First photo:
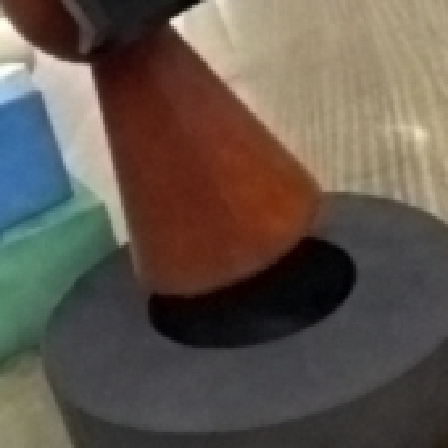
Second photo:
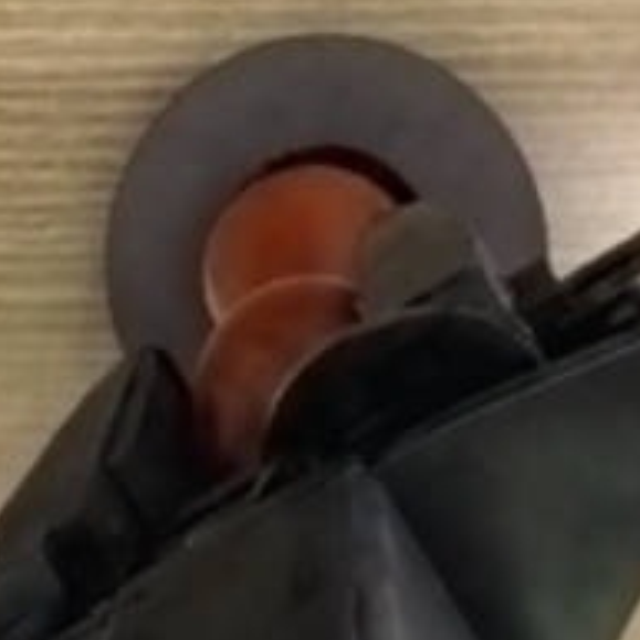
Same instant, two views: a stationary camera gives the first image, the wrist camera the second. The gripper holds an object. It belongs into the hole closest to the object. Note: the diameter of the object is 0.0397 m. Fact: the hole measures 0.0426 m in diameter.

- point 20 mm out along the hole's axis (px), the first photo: (229, 197)
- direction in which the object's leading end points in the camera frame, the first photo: [0.42, 0.77, 0.47]
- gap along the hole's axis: 12.2 mm
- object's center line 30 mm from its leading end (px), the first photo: (160, 102)
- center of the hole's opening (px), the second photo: (324, 255)
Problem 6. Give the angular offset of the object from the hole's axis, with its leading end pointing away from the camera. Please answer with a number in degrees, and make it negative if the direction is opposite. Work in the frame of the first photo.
3
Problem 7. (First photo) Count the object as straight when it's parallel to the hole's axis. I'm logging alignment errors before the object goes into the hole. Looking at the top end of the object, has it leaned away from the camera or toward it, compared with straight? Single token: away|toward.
toward
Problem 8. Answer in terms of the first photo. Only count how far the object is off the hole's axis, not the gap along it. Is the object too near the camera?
No
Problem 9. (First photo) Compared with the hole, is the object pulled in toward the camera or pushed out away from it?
Pushed out
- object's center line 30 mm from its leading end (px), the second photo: (312, 328)
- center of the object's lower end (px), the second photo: (313, 271)
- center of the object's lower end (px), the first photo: (229, 232)
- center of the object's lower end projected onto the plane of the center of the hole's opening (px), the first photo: (241, 285)
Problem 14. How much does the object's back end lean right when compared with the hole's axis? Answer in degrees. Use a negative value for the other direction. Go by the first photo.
-13
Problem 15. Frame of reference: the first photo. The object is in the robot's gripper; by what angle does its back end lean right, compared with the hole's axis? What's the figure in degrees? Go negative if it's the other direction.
-13
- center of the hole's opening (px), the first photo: (250, 286)
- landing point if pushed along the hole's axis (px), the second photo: (319, 264)
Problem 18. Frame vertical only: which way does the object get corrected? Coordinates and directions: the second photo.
Toward the top
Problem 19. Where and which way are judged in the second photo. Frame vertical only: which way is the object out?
Toward the bottom
